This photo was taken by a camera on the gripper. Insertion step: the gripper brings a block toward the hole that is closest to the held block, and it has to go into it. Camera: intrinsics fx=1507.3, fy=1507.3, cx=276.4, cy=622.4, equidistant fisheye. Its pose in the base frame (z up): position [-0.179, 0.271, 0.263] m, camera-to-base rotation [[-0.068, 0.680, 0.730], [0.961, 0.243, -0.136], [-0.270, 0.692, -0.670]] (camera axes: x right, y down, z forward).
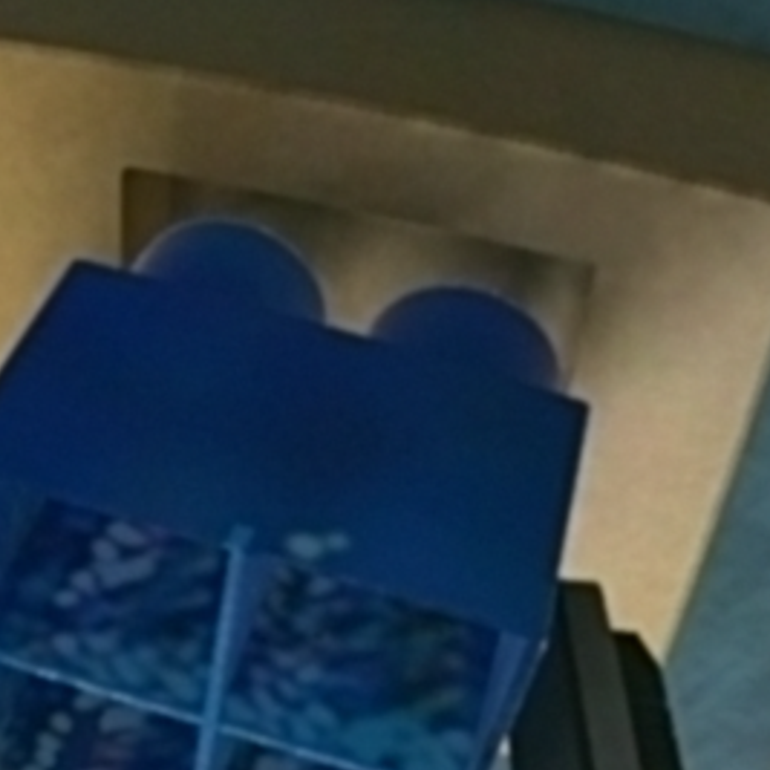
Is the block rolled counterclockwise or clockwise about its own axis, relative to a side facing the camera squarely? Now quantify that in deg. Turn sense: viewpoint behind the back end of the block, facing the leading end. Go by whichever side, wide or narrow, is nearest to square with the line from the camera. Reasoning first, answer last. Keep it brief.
Across its leading end, its midline runs from [136, 359] to [527, 472]
Square to the camera, that would run from [140, 340] to [519, 490]
So it's rolled about 7° counterclockwise
Answer: Counterclockwise, 7 degrees
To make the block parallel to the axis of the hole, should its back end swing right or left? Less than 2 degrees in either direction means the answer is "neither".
neither
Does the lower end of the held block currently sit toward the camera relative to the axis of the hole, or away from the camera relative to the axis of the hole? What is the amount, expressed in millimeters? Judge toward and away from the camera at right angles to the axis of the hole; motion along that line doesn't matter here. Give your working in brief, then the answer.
Leading end at [330, 414], hole at [332, 403]
Gap along the axis ≈ 10.5 mm
Pushed straight in, it lands at [348, 371]
Its miss has a component of 35.6 px toward the camera
Scale that way ≈ 5.3 px/mm
Offset = 35.6 / 5.3 = 6.7 mm
Answer: Toward, 6.7 mm
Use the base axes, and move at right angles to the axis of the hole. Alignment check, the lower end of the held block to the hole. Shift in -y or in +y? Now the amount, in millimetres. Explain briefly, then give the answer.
Move right ≈ -0.3 mm, along [0.21, 0.98, 0.00]
Move away from the camera ≈ 6.7 mm, along [0.98, -0.21, 0.00]
y: -0.3 × 0.98 + 6.7 × -0.21 = -1.7 mm
Answer: -y, 1.7 mm
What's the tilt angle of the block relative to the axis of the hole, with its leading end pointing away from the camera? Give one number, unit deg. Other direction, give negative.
-1
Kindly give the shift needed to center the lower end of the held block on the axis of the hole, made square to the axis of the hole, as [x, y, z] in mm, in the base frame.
[6.5, -1.7, 0.0]
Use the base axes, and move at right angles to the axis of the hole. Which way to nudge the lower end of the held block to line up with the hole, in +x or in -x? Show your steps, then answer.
Move right ≈ -0.3 mm, along [0.21, 0.98, 0.00]
Move away from the camera ≈ 6.7 mm, along [0.98, -0.21, 0.00]
x: -0.3 × 0.21 + 6.7 × 0.98 = 6.5 mm
Answer: +x
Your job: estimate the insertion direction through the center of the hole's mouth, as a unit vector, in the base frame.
[0.00, 0.00, -1.00]
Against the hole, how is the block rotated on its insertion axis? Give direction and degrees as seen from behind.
Clockwise 4°
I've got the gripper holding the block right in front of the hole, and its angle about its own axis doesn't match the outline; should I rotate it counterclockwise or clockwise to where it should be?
Rotate it 4° counterclockwise.
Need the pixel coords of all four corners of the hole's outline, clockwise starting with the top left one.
[120, 164], [599, 265], [512, 614], [120, 517]
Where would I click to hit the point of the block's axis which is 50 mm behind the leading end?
[227, 676]
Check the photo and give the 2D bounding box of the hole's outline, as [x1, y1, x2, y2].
[120, 164, 599, 614]
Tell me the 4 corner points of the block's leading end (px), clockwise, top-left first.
[153, 191], [582, 311], [480, 607], [124, 501]
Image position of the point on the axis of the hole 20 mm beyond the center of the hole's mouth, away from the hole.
[297, 488]
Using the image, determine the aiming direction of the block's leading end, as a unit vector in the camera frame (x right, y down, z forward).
[0.27, -0.71, 0.65]
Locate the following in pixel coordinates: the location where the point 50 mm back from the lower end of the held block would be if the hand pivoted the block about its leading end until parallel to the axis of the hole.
[225, 669]
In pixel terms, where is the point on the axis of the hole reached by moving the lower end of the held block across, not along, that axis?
[314, 447]
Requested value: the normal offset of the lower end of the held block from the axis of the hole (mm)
6.7 mm
